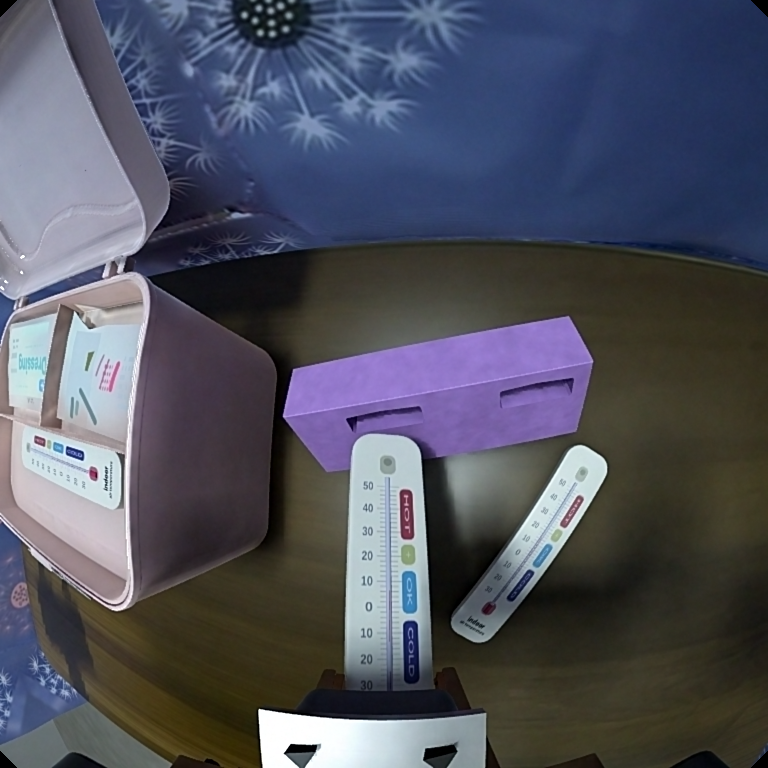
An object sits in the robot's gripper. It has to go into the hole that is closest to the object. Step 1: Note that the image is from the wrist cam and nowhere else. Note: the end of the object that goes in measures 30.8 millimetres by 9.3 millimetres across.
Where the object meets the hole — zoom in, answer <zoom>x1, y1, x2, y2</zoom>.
<zoom>240, 340, 640, 740</zoom>
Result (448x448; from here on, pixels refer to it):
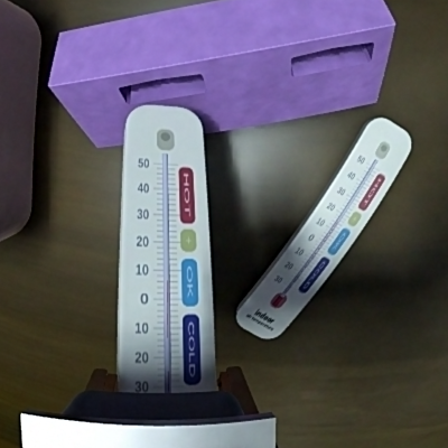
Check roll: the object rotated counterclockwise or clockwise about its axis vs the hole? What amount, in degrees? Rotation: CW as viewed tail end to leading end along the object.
clockwise, 24°
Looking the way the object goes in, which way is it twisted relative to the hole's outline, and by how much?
Clockwise, 24°
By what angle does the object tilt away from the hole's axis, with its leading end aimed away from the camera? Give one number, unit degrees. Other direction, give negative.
-2
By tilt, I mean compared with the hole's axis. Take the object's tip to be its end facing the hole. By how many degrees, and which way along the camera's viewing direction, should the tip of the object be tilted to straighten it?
2° away from the camera
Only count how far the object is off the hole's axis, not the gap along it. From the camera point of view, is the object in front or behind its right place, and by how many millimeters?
Behind, 4 mm
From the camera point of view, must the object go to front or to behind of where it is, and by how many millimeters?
To front, 4 mm
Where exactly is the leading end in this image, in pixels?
[163, 110]
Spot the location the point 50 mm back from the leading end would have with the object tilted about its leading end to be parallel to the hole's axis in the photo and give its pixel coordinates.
[163, 226]
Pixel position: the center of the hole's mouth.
[162, 89]
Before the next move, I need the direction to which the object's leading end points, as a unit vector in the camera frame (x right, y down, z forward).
[-0.01, -0.76, 0.65]
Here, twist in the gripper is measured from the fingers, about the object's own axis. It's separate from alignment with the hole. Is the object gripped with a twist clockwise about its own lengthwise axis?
yes
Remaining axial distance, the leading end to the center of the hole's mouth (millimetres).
8 mm
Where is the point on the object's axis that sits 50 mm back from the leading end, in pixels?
[164, 228]
